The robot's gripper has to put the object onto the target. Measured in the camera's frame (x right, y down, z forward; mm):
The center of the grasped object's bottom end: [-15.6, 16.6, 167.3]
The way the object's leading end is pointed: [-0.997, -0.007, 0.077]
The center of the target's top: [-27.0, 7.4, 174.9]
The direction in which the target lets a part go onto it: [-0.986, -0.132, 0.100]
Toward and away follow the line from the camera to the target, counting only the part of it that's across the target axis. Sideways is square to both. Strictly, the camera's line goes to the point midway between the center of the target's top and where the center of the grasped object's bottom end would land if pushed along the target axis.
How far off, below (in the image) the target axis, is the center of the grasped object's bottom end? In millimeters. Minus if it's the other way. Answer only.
8.2
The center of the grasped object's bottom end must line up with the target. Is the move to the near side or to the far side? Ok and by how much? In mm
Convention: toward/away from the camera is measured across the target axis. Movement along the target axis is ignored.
5.6 mm to the far side
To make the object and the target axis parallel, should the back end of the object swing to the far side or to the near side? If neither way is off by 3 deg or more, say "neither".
neither
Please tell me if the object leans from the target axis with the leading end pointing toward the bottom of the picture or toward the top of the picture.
down
